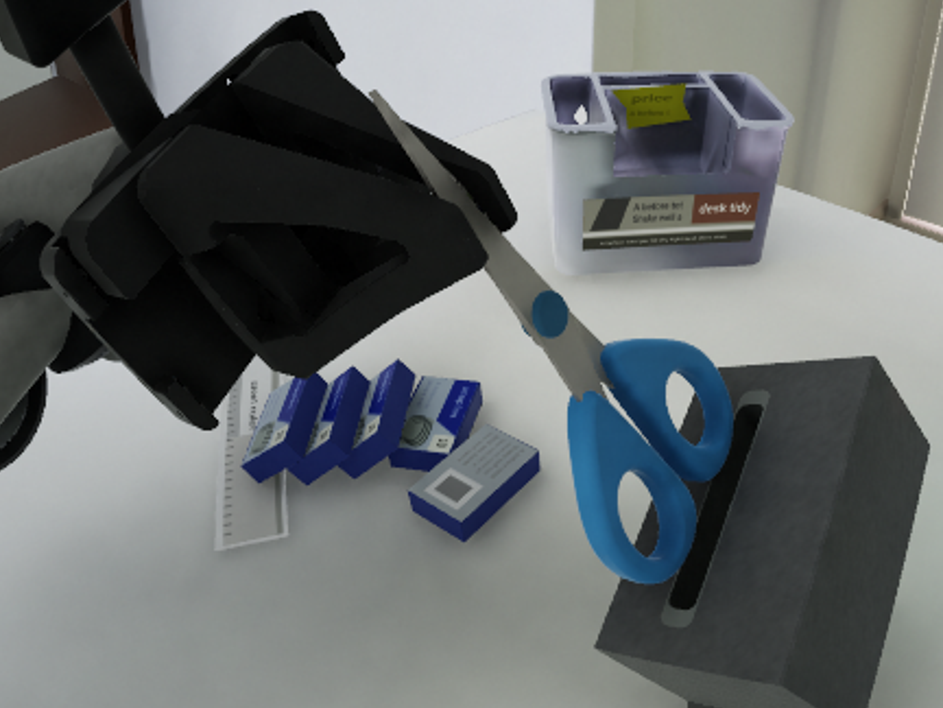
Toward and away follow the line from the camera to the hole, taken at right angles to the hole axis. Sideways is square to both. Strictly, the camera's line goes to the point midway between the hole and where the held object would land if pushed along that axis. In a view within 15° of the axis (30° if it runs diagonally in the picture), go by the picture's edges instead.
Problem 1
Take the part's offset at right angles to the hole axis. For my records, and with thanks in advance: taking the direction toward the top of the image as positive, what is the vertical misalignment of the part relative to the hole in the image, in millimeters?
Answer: -3.4 mm

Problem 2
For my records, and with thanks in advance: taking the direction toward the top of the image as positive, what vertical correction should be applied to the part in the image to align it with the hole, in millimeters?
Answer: +3.4 mm

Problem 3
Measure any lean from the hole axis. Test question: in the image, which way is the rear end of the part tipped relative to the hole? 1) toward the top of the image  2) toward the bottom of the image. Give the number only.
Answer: 1

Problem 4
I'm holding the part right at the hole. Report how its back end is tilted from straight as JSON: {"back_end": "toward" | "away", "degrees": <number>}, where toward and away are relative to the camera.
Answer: {"back_end": "toward", "degrees": 2}
